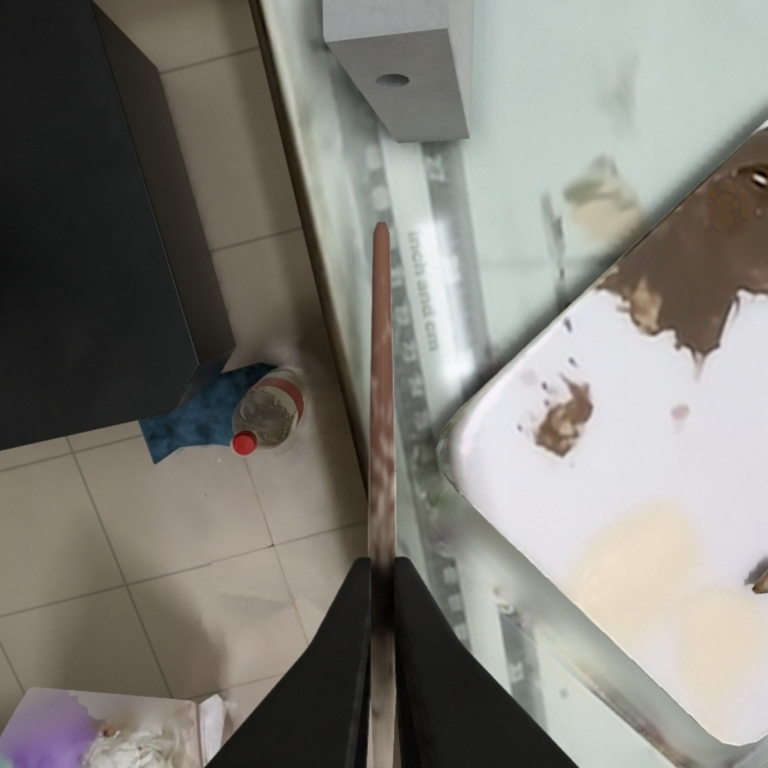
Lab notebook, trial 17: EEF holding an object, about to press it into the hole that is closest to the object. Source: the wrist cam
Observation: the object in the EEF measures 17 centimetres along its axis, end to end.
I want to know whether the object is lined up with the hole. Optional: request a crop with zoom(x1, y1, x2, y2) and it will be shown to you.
zoom(200, 0, 560, 360)
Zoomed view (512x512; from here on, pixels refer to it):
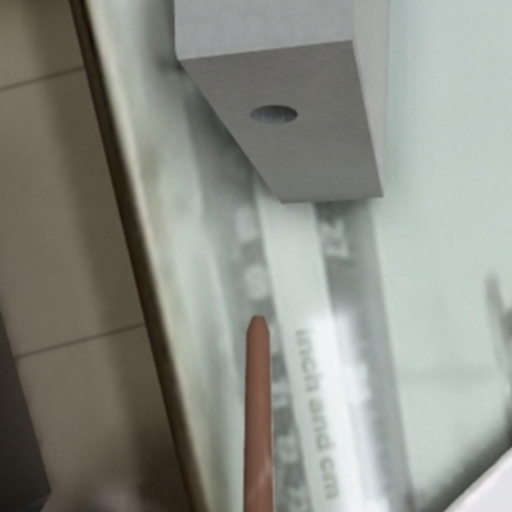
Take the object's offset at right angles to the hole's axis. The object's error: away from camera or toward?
Away from the camera.
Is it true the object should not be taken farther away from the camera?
Yes
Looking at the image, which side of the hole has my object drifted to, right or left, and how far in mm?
Left, 2.1 mm
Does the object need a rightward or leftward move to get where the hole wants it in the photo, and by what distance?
Rightward, 2.1 mm
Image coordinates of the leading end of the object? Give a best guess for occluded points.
(258, 316)
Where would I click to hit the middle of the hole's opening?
(274, 114)
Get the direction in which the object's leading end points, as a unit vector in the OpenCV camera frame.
[0.00, -0.98, -0.18]
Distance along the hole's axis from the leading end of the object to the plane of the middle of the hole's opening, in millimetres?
23.4 mm
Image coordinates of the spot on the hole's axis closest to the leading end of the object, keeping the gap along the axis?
(273, 314)
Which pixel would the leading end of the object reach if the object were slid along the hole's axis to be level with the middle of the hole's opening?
(257, 120)
